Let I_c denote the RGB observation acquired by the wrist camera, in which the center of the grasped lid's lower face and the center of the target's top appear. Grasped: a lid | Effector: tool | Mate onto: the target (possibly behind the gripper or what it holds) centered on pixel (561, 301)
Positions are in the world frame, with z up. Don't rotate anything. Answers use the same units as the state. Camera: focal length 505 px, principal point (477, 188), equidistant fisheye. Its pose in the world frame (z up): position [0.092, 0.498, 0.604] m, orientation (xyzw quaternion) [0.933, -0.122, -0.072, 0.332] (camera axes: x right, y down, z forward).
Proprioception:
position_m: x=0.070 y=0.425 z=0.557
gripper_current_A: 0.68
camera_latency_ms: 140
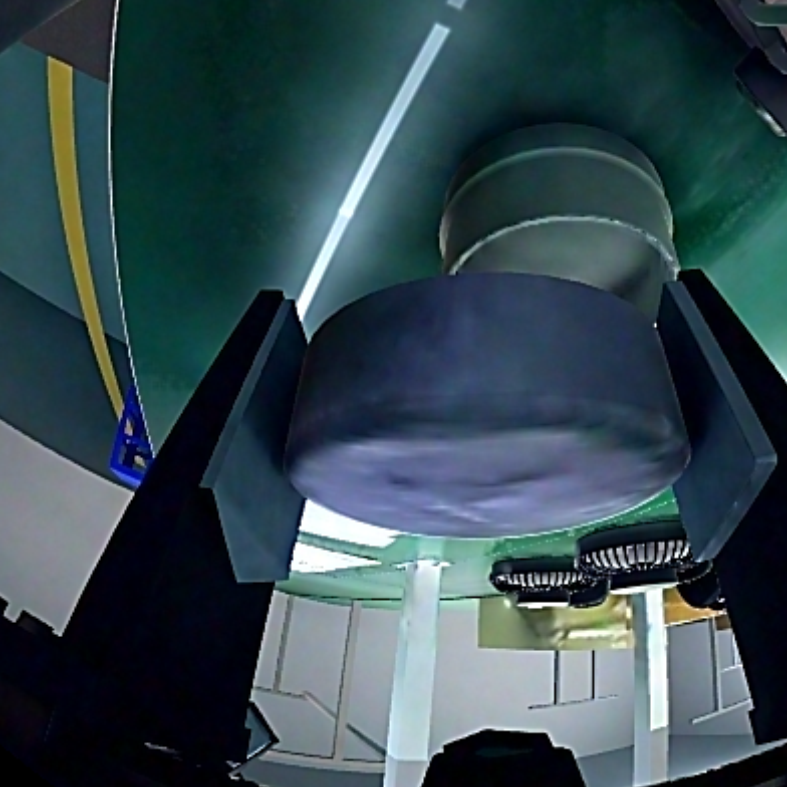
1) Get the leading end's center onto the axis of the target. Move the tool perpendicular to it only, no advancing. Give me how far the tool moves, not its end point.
x=0.012 y=-0.020 z=0.000
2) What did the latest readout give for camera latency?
140 ms
